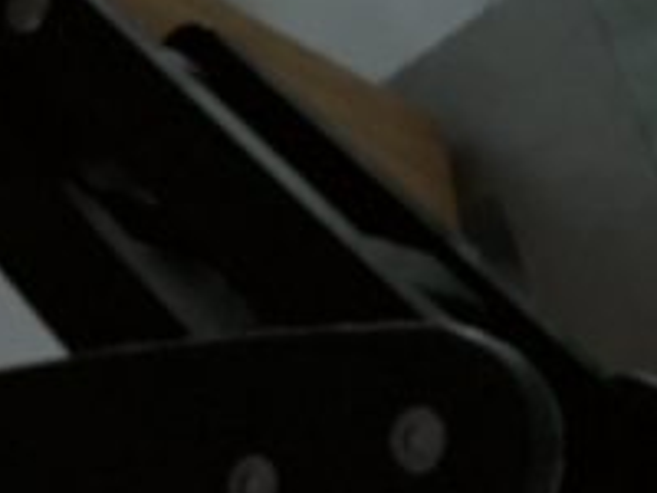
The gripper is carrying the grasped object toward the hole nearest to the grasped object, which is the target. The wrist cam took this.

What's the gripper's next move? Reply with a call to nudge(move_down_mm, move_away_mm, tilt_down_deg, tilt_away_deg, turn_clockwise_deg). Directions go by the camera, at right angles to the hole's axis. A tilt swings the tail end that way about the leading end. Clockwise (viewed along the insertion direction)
nudge(4.5, -11.7, -1, 1, -8)
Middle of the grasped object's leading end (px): (433, 229)
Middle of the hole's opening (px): (500, 311)
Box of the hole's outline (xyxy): [438, 190, 569, 438]
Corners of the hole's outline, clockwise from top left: (438, 228), (498, 190), (569, 402), (503, 438)
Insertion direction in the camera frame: [0.68, 0.34, 0.65]
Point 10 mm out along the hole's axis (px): (441, 283)
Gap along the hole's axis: 0.0012 m
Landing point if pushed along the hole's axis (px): (439, 232)
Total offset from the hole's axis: 0.0125 m
